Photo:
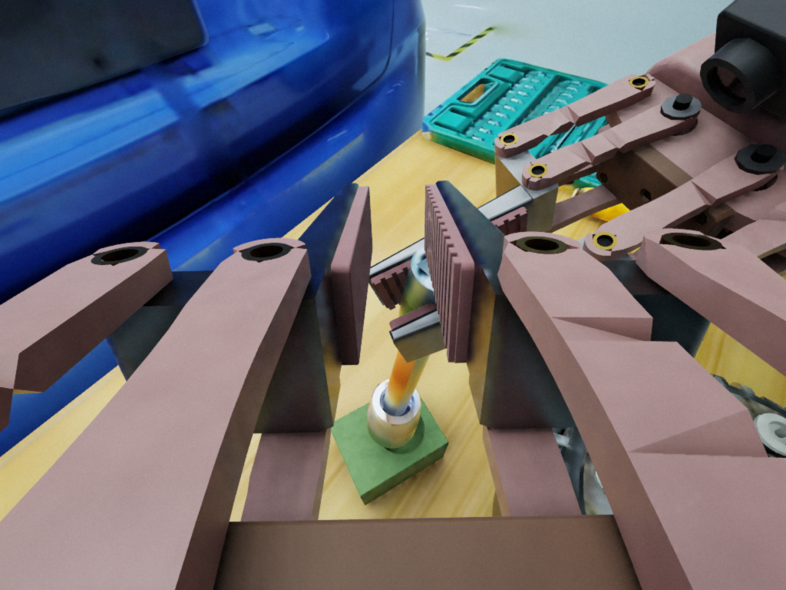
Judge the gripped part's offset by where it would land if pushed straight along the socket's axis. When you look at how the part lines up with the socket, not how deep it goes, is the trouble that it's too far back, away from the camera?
No
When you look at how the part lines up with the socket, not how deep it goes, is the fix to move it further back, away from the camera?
Yes
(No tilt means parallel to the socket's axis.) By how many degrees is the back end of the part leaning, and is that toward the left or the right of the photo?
6°, toward the right.
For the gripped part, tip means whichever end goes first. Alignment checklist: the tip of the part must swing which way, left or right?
right
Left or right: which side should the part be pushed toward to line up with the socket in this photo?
right
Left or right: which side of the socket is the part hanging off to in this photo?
left
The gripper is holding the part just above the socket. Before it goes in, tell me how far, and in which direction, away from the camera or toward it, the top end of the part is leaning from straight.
2 degrees, away from the camera
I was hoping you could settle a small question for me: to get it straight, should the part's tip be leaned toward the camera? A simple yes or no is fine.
No
